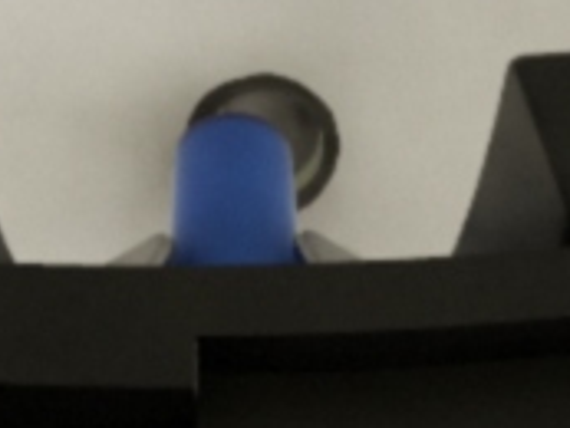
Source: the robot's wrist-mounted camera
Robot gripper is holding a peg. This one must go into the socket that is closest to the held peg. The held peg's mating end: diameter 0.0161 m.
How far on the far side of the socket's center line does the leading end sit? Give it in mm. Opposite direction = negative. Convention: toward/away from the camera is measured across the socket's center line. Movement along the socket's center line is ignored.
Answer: -0.6
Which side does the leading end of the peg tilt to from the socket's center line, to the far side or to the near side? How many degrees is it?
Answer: 18.7 degrees to the near side
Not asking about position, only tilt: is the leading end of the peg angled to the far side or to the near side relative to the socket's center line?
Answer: Near side
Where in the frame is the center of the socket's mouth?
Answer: (263, 147)
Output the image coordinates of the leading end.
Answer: (232, 157)
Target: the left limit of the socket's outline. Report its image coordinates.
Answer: (202, 150)
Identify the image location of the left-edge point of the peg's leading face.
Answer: (173, 158)
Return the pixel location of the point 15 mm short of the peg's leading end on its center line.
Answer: (233, 225)
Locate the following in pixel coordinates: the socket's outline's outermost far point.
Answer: (265, 203)
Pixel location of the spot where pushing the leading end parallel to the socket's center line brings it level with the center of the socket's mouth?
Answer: (232, 145)
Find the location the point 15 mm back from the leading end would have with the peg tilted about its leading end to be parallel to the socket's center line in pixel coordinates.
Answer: (232, 192)
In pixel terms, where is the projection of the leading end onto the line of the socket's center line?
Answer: (263, 159)
